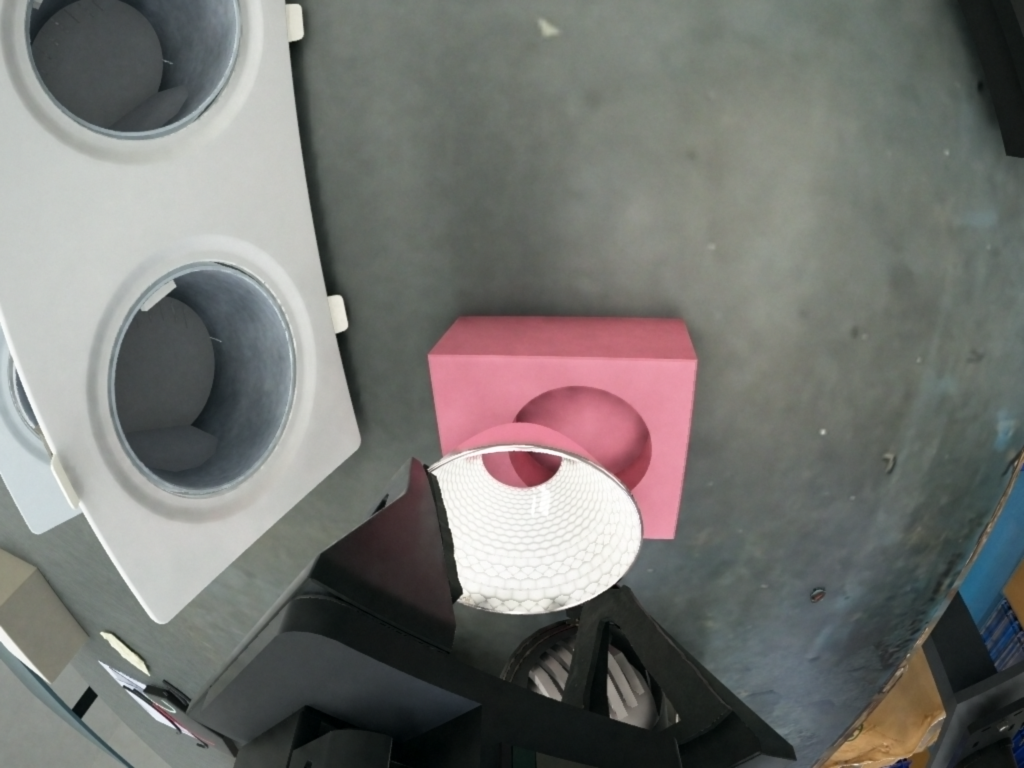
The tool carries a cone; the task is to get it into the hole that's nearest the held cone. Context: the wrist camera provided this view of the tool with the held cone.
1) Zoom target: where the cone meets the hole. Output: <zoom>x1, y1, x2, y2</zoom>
<zoom>280, 210, 730, 660</zoom>
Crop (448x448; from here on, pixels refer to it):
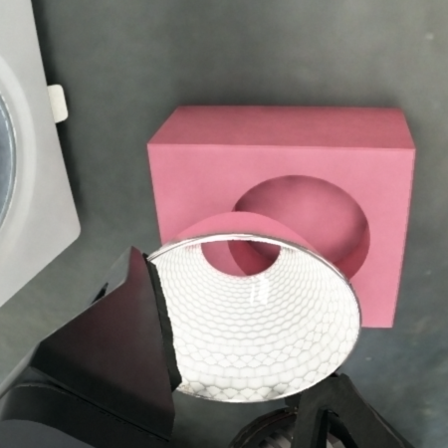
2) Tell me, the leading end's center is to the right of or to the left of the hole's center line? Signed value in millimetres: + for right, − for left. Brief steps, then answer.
Leading end at (240, 246), hole at (297, 239)
Gap along the axis ≈ 12.4 mm
Pushed straight in, it lands at (246, 228)
Its miss has a component of 52.8 px left
Scale that way ≈ 2.69 px/mm
Offset = 52.8 / 2.69 = 19.6 mm
Answer: -19.6
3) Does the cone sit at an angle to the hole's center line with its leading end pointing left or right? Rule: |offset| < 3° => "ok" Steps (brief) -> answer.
Leading end at (240, 246)
30 mm back along its center line: (238, 307)
If it were straight, that would be at (224, 301)
The difference has a component of 14.9 px right
At about 3.27 px/mm, that's 14.9 / 3.27 = 4.6 mm
Its rear end leans asin(4.6 / 30) = 9° that way, so its leading end points left
Answer: left
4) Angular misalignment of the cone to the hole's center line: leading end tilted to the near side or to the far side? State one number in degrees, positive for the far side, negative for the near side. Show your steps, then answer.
If it were straight, the cone would be seen about 36° from end-on
It's seen about 39° from end-on
Its rear end leans 39 - 36 = 3° to the far side, so its leading end points to the near side
Answer: -3
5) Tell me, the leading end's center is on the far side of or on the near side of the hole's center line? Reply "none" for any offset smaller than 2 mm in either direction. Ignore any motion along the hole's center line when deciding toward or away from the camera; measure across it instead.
none
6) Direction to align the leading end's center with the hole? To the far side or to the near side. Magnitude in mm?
0.4 mm to the far side
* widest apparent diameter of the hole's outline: 144 px
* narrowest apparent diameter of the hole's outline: 120 px
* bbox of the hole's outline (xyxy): [226, 175, 369, 295]
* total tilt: 9°
